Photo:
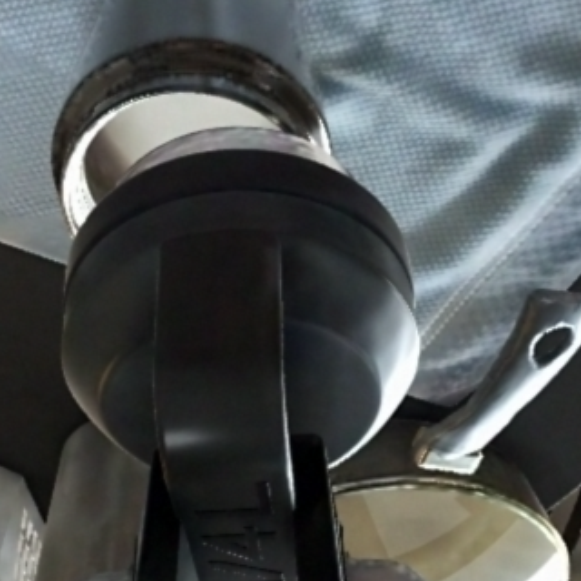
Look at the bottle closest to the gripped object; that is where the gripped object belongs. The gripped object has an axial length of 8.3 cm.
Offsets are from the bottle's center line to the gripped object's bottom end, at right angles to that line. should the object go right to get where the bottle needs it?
no

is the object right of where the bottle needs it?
yes

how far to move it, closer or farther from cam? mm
farther, 6.4 mm

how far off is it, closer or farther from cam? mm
closer, 6.4 mm

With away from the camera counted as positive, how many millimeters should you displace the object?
6.4 mm

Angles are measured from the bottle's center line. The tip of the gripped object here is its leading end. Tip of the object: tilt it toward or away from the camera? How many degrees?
Away, 3°

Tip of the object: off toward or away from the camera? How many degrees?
Toward, 3°
